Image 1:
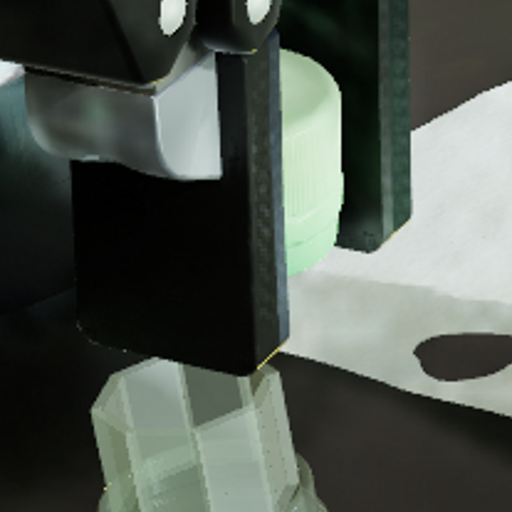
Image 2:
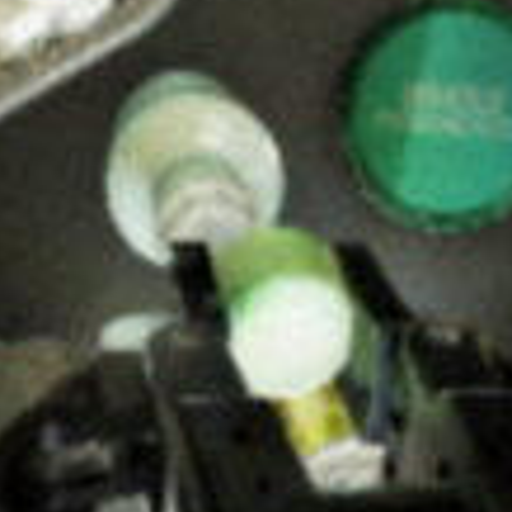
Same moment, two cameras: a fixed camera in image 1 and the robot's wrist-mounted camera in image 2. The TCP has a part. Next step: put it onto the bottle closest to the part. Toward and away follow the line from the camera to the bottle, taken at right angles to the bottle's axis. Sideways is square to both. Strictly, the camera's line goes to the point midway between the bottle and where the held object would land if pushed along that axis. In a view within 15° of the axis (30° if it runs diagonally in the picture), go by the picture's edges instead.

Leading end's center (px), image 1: x=221, y=232
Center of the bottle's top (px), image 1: x=184, y=390
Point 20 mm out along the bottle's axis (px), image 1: x=152, y=228
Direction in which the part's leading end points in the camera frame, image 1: [-0.04, 0.86, 0.50]
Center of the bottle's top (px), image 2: x=214, y=250
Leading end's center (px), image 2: x=268, y=288
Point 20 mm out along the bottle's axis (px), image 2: x=223, y=281
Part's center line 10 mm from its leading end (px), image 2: x=278, y=315
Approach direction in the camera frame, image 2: [0.04, -0.24, 0.97]
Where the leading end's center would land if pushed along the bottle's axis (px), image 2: x=258, y=265
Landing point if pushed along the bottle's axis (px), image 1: x=245, y=354

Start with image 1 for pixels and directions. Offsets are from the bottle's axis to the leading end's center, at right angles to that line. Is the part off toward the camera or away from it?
away

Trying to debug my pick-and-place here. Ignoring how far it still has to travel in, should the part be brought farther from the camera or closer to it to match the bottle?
Closer

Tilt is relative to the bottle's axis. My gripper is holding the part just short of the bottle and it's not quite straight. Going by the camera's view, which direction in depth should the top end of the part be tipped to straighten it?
Away from the camera

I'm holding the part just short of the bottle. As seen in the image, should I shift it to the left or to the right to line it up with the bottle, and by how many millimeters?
To the left, 7 mm

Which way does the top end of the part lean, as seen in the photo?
Right
